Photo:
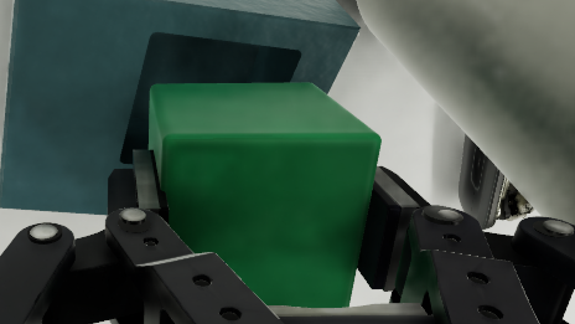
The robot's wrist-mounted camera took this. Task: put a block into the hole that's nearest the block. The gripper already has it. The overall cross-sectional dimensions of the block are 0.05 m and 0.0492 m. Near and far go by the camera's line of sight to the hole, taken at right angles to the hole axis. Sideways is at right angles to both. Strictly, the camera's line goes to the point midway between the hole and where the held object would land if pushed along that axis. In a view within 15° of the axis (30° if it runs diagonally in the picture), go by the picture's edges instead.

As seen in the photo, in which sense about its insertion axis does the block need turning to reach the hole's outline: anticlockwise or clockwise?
clockwise

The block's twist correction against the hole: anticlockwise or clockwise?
The twist correction is clockwise.

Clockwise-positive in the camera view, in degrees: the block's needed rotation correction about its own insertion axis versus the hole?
10°

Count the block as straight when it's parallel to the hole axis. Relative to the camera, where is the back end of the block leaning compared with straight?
Toward the camera

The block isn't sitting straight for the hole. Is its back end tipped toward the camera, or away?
Toward

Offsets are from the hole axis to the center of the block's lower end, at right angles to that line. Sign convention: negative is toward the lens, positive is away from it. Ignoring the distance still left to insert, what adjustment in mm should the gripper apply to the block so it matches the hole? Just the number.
-6
